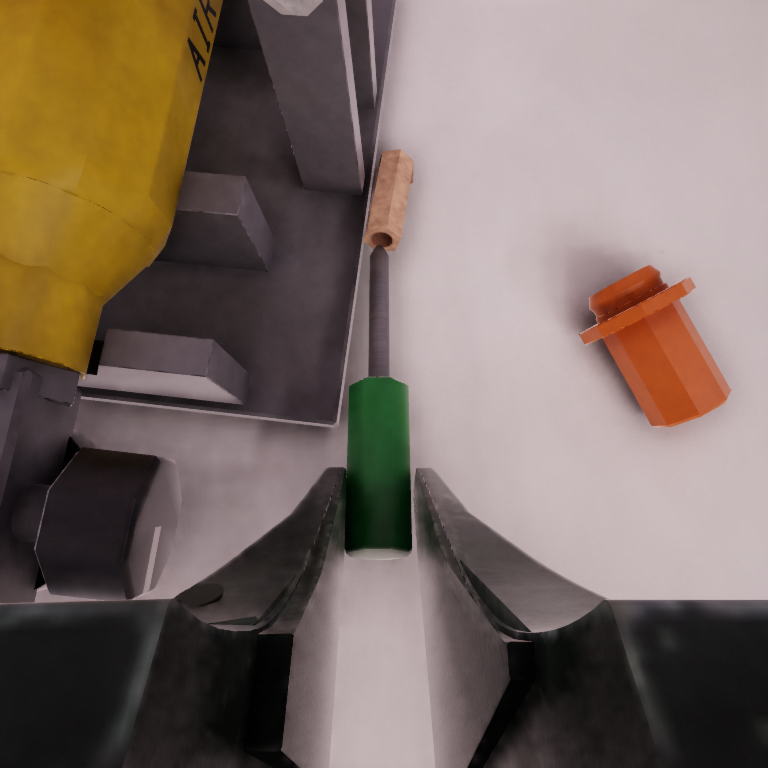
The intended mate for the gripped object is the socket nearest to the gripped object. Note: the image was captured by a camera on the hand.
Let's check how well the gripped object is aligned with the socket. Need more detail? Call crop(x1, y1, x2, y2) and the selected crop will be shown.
crop(320, 200, 430, 310)
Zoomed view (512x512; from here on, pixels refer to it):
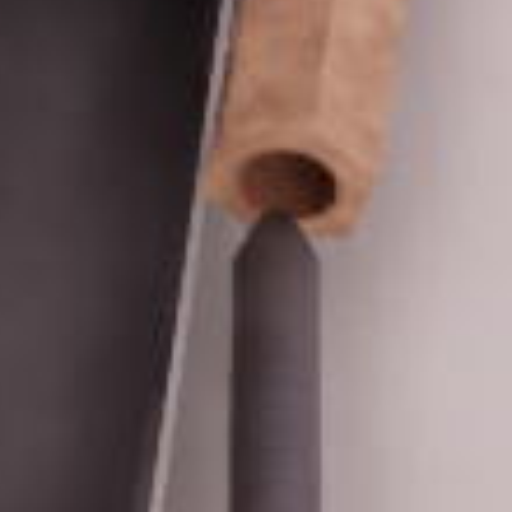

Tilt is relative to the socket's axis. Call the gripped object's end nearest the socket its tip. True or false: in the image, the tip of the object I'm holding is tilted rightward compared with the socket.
False

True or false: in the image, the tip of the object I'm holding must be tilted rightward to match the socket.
True

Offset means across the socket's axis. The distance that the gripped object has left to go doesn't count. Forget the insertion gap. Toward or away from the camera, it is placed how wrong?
Too far away from the camera

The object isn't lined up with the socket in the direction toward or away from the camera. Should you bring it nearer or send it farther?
Nearer
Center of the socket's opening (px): x=288, y=185
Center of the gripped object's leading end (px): x=276, y=219
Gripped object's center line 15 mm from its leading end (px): x=276, y=401
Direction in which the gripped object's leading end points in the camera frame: [0.00, -0.89, 0.45]
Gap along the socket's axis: 1.3 mm
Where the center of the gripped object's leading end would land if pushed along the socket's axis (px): x=279, y=204
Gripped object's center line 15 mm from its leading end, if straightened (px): x=244, y=398
